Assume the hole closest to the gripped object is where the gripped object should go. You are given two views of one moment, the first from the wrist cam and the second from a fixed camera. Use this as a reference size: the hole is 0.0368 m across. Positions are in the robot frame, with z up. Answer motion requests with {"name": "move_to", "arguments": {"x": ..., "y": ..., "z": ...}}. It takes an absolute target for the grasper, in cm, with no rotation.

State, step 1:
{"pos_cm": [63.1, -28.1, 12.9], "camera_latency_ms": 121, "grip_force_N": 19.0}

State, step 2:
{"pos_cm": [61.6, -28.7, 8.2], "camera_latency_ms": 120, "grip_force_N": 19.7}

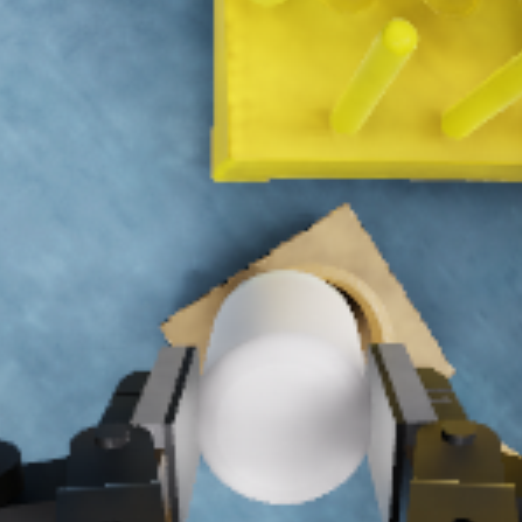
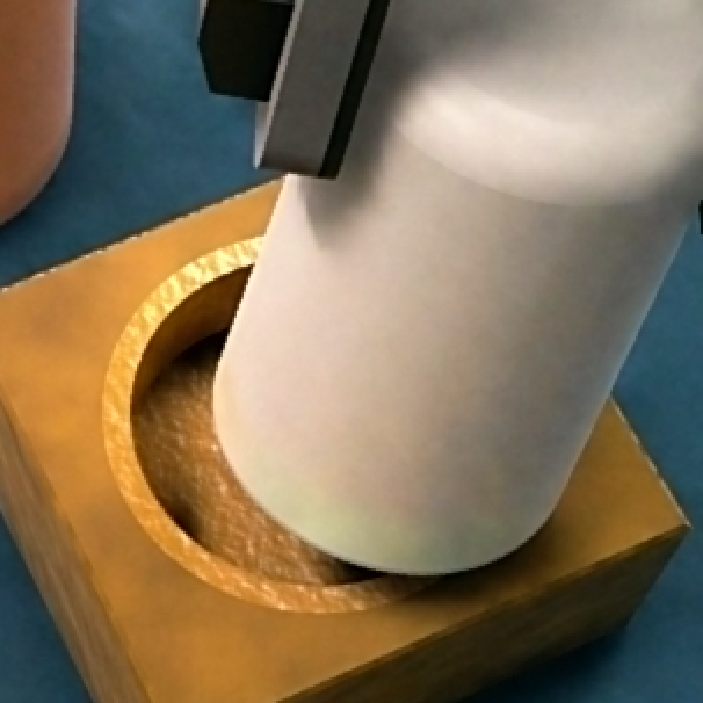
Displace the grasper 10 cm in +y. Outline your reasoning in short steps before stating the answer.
Now at [61.6, -28.7, 8.2]
Move by [0.0, 10.0, 0.0]
x: 61.6 + 0.0 = 61.6
y: -28.7 + 10.0 = -18.7
z: 8.2 + 0.0 = 8.2
Final answer: {"name": "move_to", "arguments": {"x": 61.6, "y": -18.7, "z": 8.2}}
